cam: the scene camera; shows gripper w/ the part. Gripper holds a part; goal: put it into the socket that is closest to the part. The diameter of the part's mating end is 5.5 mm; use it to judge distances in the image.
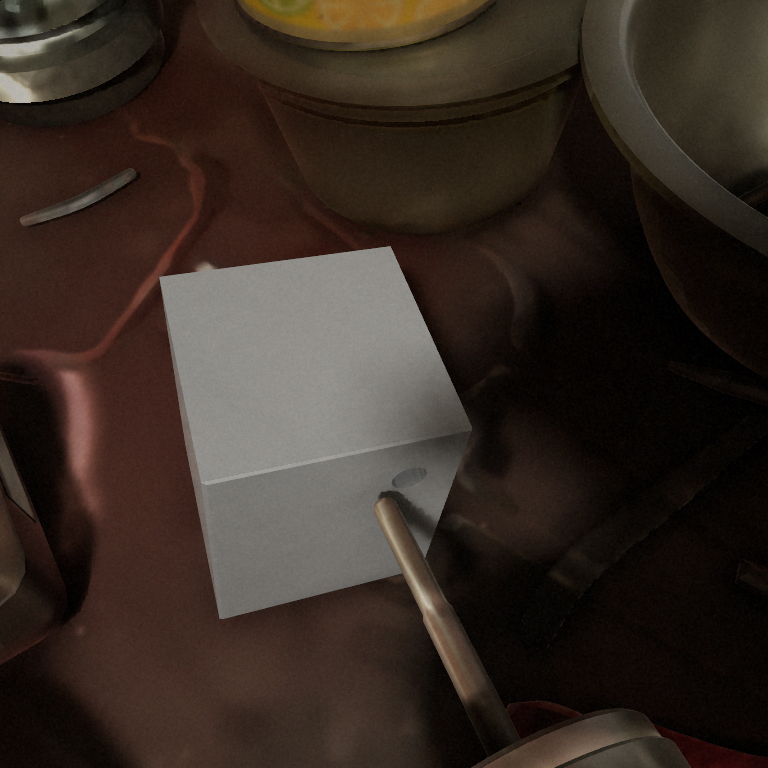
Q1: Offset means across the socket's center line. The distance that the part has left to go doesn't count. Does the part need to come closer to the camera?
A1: No.
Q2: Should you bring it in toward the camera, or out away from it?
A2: Out away from it
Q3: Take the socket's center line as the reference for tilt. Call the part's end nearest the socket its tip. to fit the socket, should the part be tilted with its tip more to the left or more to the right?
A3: right
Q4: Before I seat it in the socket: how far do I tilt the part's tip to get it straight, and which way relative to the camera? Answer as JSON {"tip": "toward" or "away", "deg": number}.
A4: {"tip": "toward", "deg": 8}
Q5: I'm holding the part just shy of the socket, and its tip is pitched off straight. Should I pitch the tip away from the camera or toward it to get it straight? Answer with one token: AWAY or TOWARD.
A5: TOWARD
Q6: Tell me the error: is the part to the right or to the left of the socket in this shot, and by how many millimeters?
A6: To the left, 6.5 millimeters
